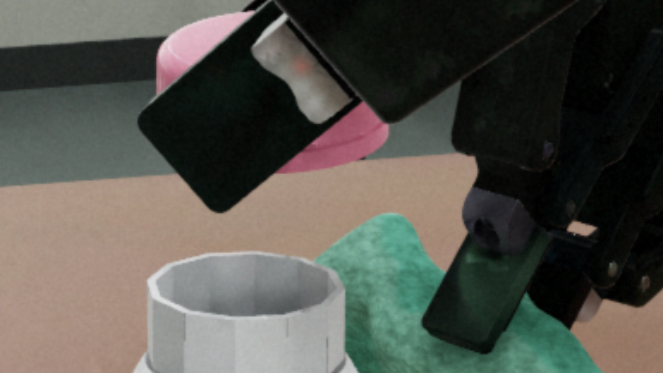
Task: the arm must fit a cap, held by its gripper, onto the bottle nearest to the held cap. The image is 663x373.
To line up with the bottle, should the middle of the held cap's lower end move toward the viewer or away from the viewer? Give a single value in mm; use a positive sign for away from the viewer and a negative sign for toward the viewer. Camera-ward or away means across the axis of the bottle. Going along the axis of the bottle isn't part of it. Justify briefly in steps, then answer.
Leading end at [273, 130], bottle at [245, 284]
Gap along the axis ≈ 25.4 mm
Pushed straight on, it lands at [272, 268]
Its miss has a component of 16.2 px away from the viewer
Scale that way ≈ 1.97 px/mm
Offset = 16.2 / 1.97 = 8.2 mm
Final answer: -8.2
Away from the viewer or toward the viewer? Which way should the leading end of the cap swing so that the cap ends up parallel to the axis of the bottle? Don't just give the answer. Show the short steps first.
If it were straight, the cap would be seen about 74° from end-on
It's seen about 69° from end-on
Its top leans 74 - 69 = 5° toward the viewer, so its leading end points away from the viewer
Final answer: Toward
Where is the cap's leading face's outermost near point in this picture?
[273, 173]
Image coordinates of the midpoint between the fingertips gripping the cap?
[214, 120]
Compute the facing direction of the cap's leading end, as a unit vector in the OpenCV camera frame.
[0.03, 0.94, 0.35]
